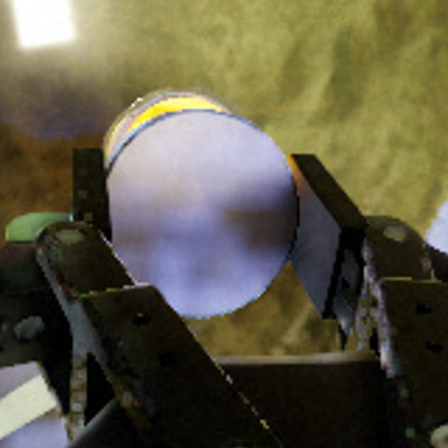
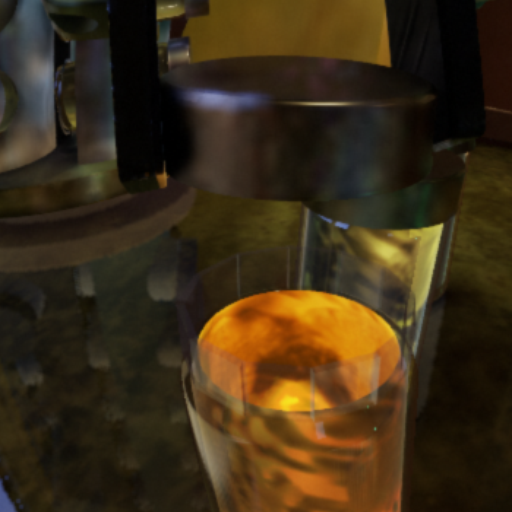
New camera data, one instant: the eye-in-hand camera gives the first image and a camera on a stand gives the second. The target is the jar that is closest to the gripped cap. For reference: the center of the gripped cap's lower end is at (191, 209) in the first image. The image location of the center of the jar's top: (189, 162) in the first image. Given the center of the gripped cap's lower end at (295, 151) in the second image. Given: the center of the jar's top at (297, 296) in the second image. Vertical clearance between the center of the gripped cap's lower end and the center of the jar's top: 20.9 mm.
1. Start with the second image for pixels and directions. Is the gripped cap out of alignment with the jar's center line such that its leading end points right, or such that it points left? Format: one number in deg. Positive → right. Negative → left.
0.9
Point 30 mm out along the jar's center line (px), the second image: (308, 113)
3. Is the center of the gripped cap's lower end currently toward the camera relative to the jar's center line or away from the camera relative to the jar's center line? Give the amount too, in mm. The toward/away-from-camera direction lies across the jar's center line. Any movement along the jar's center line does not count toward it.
Away, 11.4 mm
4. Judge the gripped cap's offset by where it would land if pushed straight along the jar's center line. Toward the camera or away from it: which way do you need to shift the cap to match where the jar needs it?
Toward
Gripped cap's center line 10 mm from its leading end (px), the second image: (299, 91)
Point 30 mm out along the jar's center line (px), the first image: (204, 157)
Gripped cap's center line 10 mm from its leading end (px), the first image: (197, 210)
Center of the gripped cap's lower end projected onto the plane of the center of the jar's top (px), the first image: (182, 206)
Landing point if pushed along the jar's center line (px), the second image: (290, 263)
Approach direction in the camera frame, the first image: [0.03, 0.10, 0.99]
